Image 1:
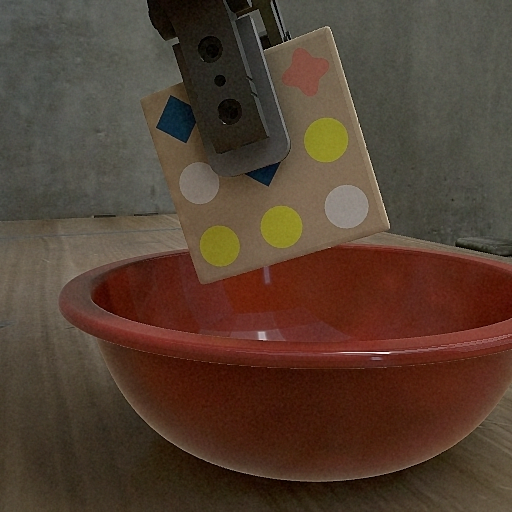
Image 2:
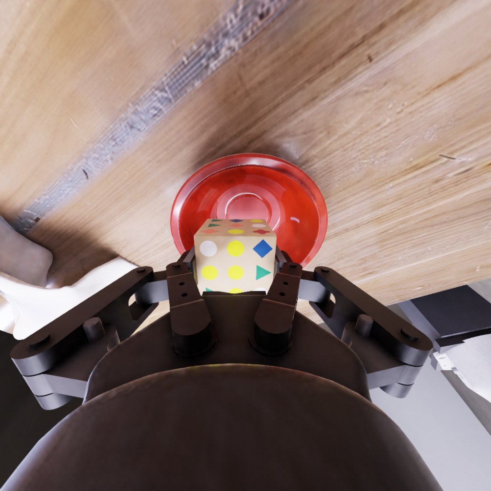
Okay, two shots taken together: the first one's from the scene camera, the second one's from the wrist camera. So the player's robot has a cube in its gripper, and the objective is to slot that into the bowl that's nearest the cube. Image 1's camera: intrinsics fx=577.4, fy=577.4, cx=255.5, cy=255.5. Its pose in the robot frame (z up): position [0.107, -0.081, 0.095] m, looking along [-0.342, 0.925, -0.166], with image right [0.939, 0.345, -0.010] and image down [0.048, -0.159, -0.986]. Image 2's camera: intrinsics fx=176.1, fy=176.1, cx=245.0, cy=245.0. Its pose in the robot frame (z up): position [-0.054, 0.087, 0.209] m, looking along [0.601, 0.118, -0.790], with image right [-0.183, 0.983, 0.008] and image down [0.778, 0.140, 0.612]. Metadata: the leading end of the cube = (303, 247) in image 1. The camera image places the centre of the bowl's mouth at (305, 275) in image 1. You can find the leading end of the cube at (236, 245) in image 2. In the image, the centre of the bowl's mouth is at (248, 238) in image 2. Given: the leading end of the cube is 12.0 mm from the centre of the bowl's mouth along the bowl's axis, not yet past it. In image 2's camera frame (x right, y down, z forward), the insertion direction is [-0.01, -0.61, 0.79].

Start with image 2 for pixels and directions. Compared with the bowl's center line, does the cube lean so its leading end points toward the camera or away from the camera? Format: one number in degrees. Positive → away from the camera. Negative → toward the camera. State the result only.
18
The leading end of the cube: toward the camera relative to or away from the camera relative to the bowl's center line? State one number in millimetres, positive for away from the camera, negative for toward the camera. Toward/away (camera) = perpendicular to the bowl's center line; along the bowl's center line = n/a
1
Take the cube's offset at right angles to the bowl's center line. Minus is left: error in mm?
-13 mm
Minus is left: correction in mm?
13 mm
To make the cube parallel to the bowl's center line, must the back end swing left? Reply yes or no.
Yes
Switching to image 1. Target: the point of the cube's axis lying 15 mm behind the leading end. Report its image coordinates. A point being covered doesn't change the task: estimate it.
(289, 203)
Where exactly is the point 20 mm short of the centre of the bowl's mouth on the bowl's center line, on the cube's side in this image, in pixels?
(305, 218)
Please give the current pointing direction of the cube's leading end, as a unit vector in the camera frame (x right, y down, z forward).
[0.30, 0.95, 0.08]
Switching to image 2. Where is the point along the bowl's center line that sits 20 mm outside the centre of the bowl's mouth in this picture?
(249, 250)
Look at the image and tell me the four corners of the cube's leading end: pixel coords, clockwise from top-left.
(207, 218), (265, 219), (262, 270), (210, 270)
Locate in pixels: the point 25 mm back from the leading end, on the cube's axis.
(236, 255)
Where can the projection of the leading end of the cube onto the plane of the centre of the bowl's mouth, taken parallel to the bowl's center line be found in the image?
(236, 239)
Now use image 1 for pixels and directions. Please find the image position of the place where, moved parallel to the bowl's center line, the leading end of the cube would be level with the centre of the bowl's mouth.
(303, 283)
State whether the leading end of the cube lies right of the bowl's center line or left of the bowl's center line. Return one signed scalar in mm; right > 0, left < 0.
-1
